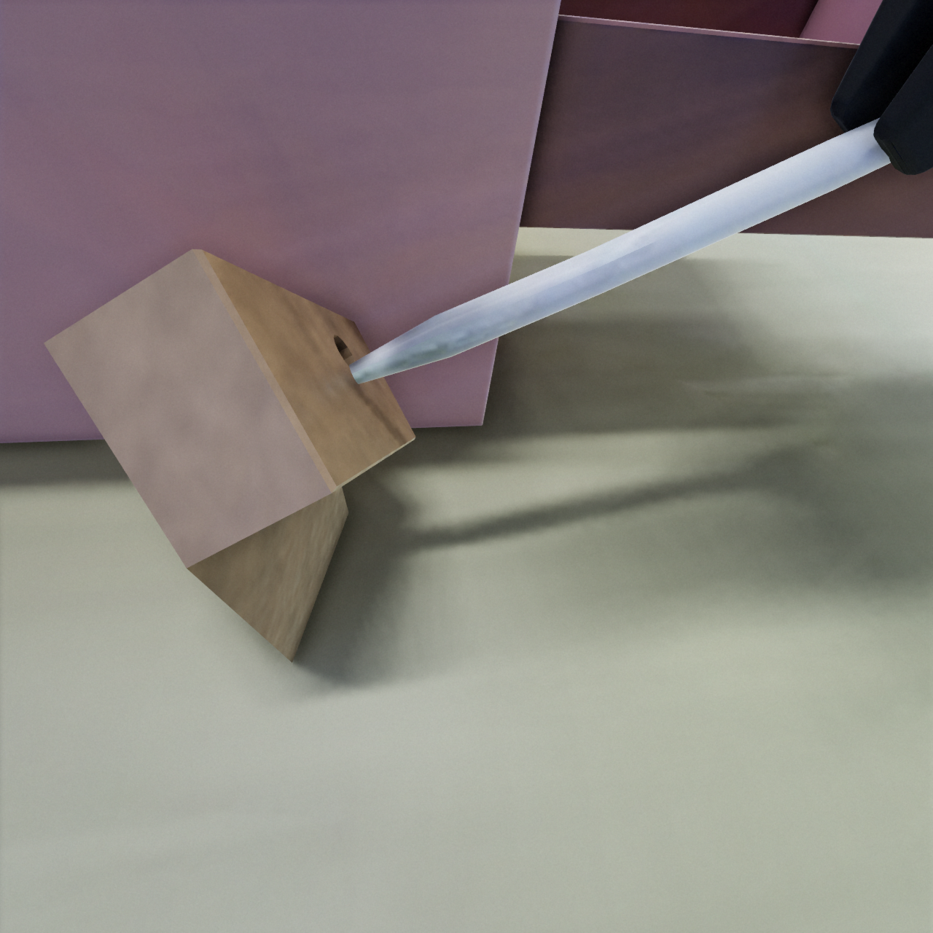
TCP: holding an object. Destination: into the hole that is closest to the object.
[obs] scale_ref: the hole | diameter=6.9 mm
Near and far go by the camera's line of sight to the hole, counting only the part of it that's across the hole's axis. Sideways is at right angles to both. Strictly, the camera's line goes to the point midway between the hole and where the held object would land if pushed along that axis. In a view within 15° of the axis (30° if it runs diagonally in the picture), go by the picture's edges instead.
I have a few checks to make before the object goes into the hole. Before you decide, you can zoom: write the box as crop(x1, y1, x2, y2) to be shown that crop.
crop(290, 260, 530, 500)
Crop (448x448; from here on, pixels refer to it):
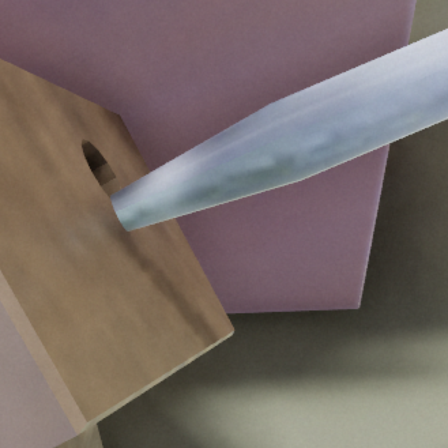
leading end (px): (119, 213)
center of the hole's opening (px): (104, 174)
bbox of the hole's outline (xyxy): [81, 139, 126, 208]
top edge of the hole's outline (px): (83, 139)
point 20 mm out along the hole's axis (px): (301, 63)
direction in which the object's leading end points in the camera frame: [-0.92, 0.40, 0.02]
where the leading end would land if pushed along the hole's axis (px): (108, 219)

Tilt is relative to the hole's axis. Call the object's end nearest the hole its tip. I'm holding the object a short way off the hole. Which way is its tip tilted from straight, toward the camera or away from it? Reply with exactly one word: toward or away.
toward

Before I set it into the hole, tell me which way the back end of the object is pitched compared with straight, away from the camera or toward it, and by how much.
Away from the camera by 5.1°

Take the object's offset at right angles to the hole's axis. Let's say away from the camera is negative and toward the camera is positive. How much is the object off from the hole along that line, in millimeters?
+6.9 mm

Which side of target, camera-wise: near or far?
Near.

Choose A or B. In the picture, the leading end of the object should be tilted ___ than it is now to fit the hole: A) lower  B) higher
A

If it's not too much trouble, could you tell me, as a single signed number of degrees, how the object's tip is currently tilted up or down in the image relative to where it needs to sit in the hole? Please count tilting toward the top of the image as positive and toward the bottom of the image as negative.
+5.0°
